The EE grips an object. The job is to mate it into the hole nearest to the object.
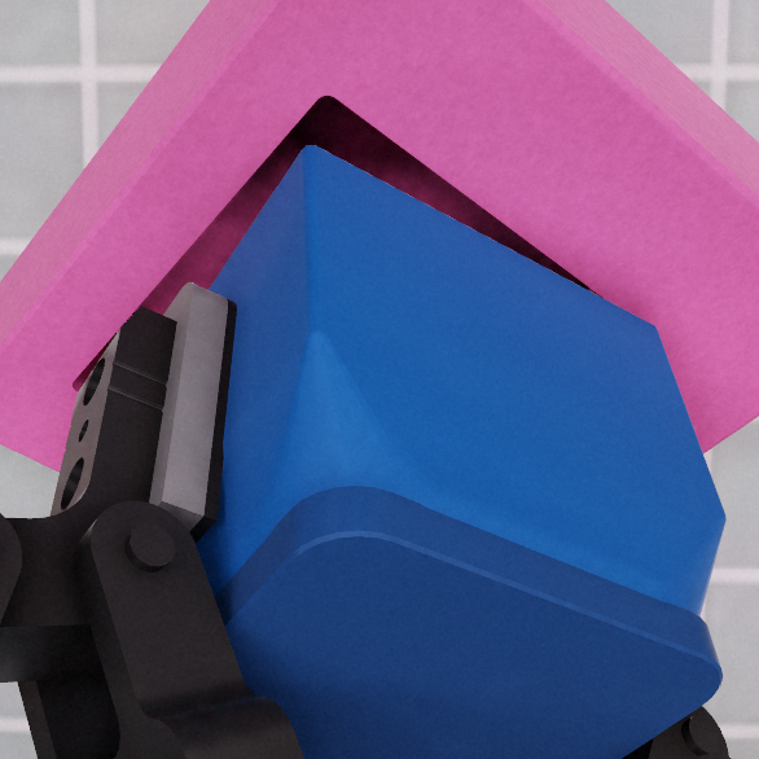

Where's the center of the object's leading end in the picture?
x=376, y=383

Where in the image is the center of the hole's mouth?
x=357, y=362

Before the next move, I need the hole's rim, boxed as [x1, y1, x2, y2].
[68, 90, 655, 549]

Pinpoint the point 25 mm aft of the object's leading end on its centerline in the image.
x=387, y=503

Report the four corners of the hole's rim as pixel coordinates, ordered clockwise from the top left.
x=325, y=90, x=655, y=336, x=379, y=549, x=68, y=387

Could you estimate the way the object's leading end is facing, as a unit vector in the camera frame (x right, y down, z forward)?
[-0.04, -0.71, 0.70]

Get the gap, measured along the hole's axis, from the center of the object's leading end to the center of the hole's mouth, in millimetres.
3.7 mm

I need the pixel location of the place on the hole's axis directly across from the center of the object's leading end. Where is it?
x=358, y=378

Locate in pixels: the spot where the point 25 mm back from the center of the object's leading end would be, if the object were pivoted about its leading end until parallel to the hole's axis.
x=383, y=503

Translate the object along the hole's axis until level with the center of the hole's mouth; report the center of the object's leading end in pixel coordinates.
x=375, y=367

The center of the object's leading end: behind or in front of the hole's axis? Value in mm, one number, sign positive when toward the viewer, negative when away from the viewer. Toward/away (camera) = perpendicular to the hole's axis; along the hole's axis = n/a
-1.3

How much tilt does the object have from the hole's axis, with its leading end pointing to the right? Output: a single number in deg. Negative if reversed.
-1.4

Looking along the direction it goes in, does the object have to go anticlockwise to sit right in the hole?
No

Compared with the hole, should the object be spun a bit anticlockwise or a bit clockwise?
clockwise

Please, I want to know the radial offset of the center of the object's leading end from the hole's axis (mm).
3.0 mm
